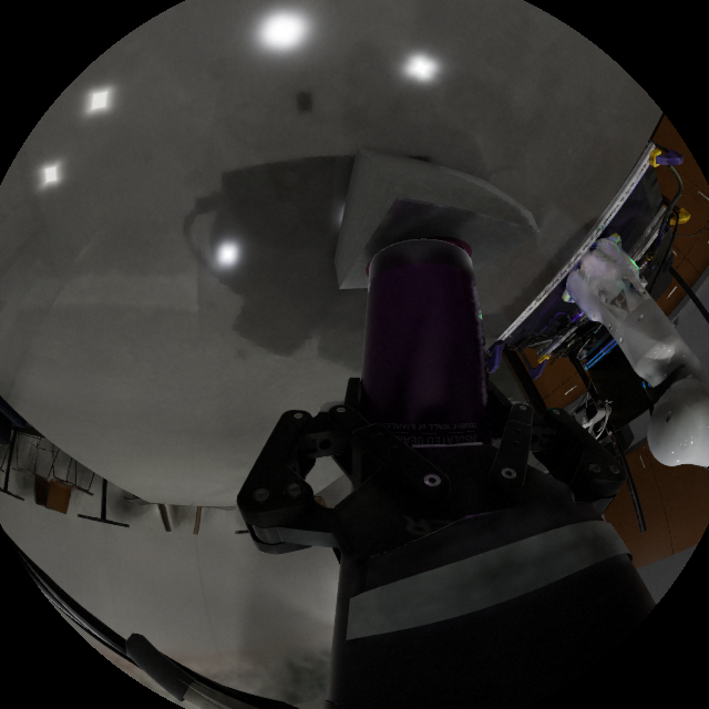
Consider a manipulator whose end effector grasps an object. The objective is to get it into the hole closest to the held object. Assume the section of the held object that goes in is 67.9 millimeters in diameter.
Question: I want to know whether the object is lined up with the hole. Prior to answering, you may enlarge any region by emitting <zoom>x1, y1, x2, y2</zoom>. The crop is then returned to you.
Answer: <zoom>220, 190, 640, 610</zoom>
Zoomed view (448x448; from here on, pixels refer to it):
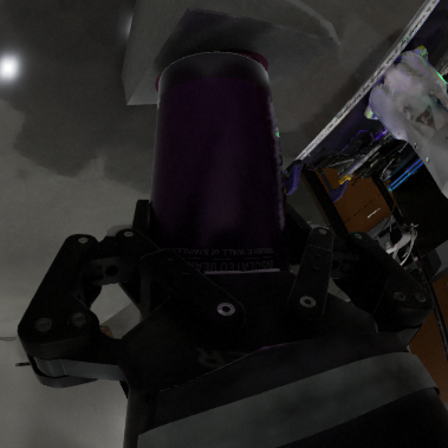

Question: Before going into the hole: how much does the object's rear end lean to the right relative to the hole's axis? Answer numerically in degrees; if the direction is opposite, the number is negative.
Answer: -9

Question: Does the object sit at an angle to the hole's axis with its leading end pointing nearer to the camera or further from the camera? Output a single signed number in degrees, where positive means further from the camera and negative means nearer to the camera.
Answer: +7

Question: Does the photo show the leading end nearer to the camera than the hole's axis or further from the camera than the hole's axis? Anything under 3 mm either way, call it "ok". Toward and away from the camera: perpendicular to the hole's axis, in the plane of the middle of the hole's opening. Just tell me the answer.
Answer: Nearer

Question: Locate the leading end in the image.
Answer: (213, 81)

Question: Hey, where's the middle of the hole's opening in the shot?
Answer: (212, 78)

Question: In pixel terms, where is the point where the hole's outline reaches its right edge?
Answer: (261, 68)

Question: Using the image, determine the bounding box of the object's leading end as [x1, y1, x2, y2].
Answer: [159, 49, 267, 103]

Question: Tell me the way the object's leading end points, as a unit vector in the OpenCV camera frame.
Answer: [0.04, -0.98, 0.19]

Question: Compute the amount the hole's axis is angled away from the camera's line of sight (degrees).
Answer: 67

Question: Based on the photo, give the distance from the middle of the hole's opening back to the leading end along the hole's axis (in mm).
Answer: 10.5

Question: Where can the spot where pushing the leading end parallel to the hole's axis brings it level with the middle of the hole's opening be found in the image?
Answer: (210, 66)

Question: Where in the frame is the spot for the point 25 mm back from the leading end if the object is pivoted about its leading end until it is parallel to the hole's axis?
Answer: (222, 119)

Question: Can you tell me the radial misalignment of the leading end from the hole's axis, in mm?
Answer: 20.2
